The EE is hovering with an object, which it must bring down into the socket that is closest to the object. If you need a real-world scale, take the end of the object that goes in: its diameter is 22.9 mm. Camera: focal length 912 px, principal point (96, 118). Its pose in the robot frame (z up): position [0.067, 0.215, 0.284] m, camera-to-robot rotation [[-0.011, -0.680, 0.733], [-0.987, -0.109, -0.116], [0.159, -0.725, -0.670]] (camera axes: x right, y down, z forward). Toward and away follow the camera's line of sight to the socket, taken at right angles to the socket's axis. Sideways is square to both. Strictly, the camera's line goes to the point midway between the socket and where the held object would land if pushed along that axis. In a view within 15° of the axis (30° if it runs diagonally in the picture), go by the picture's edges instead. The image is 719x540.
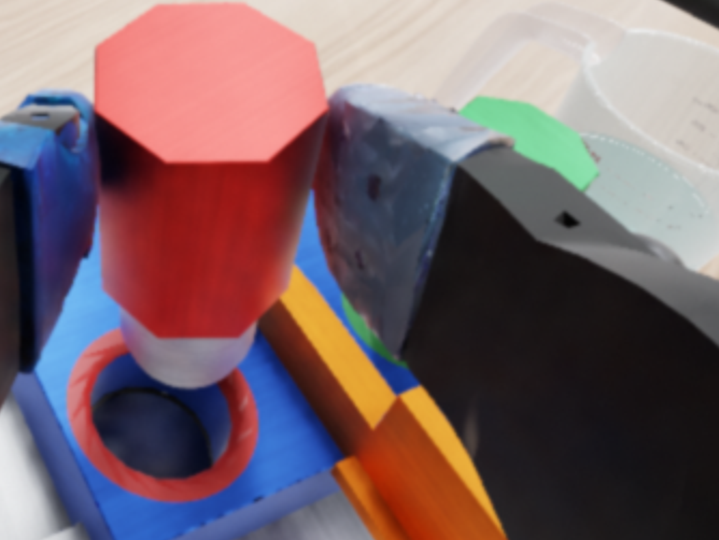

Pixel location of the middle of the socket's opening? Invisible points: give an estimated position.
(163, 405)
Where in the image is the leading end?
(185, 334)
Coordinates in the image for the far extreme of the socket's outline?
(186, 347)
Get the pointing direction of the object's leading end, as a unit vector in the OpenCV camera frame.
[0.03, 0.68, 0.74]
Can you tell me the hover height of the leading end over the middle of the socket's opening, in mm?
5.4
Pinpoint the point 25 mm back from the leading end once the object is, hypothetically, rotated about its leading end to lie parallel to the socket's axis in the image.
(221, 243)
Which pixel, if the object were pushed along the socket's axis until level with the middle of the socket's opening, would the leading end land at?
(179, 351)
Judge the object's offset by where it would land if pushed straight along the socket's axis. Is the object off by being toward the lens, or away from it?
Away from the lens, 11.4 mm.
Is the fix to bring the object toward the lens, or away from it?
Toward the lens, 11.4 mm.
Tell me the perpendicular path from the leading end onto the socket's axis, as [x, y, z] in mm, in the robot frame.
[-10.9, 3.6, 0.0]
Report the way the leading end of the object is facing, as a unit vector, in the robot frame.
[0.08, -0.19, -0.98]
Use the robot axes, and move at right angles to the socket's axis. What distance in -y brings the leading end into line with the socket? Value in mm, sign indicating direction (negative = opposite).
-3.6
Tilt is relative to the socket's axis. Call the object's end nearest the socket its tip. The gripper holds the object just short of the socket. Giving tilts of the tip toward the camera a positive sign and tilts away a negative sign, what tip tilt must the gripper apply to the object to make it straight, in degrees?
+8°
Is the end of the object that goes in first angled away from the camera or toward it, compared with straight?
away
